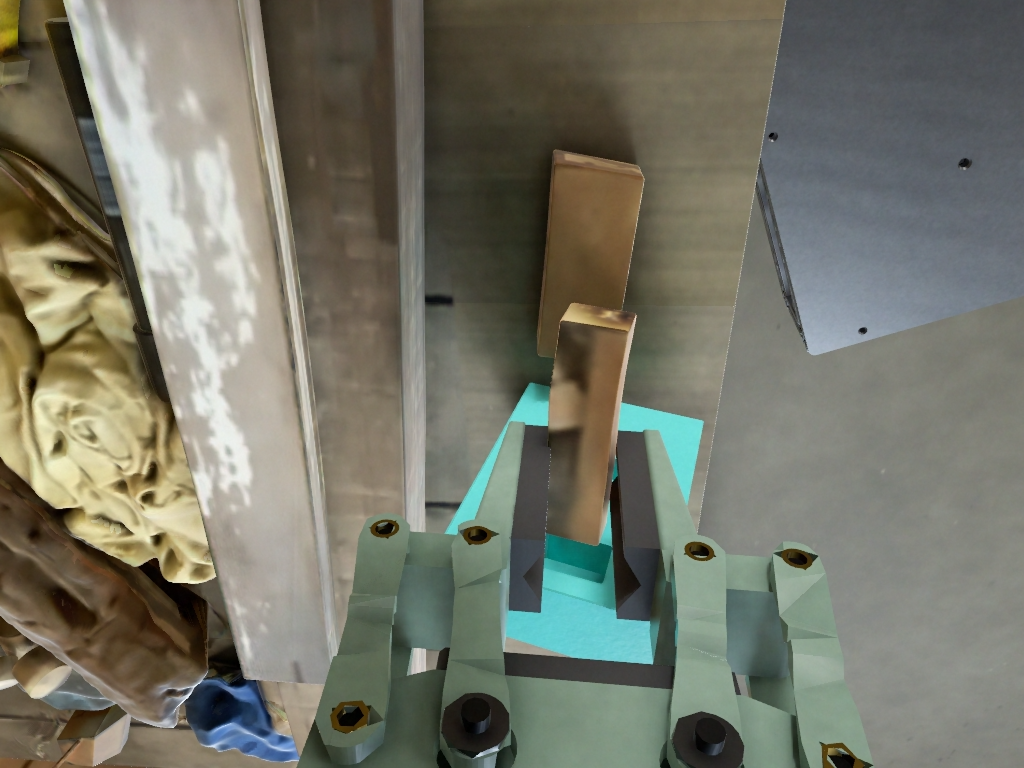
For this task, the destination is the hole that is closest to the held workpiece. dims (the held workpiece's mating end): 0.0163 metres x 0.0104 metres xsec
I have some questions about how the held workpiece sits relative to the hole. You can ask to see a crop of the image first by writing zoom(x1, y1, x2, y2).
zoom(350, 330, 690, 670)
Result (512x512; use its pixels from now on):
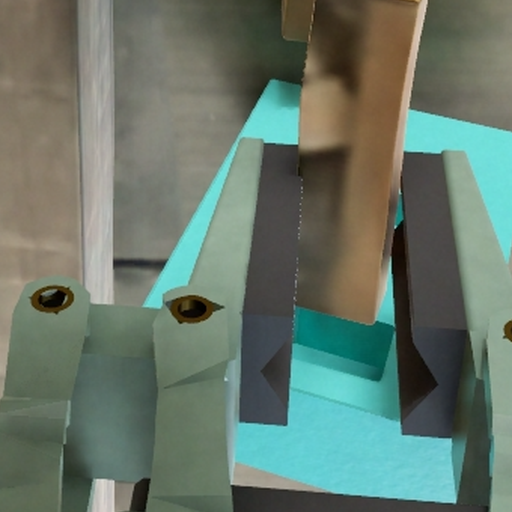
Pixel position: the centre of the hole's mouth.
[336, 338]
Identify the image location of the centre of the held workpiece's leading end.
[340, 300]
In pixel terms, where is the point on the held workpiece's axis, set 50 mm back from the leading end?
[359, 90]
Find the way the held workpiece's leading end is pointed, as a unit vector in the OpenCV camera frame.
[-0.01, 0.82, 0.57]
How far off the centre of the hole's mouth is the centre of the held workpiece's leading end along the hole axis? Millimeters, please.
13.8 mm
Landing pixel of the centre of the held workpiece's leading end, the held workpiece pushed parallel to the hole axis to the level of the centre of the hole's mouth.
[334, 348]
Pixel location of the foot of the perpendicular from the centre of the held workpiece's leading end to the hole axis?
[342, 290]
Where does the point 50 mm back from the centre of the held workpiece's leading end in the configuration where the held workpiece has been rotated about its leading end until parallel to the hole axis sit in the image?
[366, 91]
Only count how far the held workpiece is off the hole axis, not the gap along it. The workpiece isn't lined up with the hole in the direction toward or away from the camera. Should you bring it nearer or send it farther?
Farther
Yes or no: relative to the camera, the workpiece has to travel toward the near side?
No
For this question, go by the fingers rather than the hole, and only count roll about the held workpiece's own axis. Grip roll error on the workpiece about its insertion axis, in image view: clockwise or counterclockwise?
clockwise
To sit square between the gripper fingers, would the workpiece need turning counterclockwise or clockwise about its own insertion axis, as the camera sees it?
Counterclockwise
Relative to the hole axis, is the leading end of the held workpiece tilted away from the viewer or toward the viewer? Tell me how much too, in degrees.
0°
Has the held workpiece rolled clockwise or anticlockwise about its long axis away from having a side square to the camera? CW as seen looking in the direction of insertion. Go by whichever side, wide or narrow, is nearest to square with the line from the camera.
Clockwise
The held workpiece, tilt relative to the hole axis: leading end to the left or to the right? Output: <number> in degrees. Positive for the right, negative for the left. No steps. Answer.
1
